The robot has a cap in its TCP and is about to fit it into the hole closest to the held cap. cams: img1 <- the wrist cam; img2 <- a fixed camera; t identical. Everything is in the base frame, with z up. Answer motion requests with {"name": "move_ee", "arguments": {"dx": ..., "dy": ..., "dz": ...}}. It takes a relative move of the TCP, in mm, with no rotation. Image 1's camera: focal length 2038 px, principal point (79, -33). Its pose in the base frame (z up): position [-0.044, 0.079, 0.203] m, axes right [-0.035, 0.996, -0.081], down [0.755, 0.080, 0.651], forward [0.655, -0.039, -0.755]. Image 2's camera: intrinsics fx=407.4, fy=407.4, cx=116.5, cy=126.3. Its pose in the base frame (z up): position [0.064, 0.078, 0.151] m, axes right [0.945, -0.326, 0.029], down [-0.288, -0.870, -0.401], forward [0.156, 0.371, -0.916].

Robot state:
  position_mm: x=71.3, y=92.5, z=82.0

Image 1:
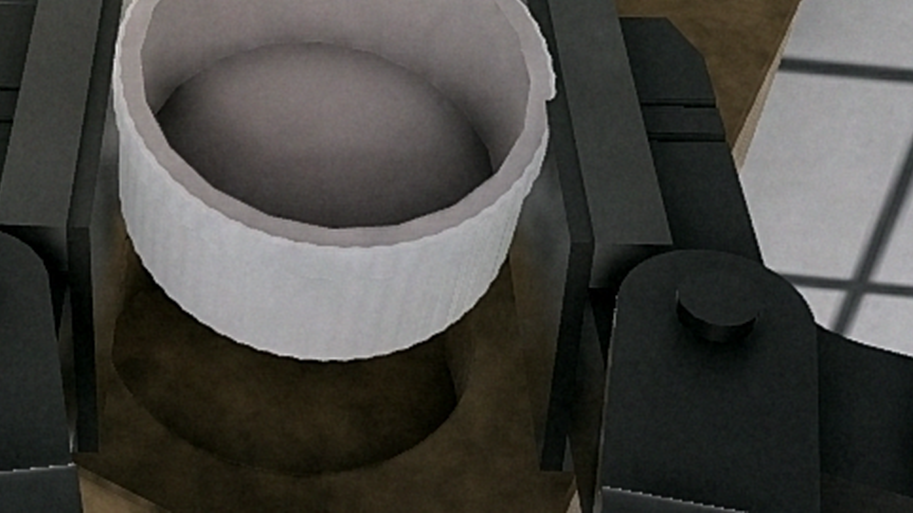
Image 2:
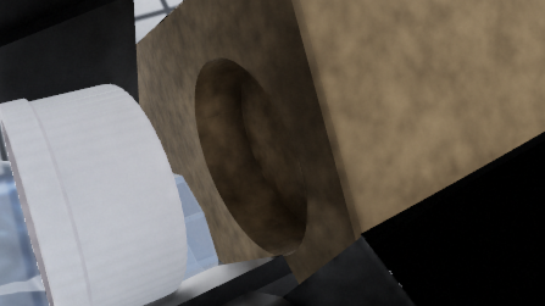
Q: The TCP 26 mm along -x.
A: {"name": "move_ee", "arguments": {"dx": -26.0, "dy": 0.0, "dz": 0.0}}
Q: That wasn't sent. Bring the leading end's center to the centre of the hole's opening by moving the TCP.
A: {"name": "move_ee", "arguments": {"dx": 17.2, "dy": -0.3, "dz": -1.9}}
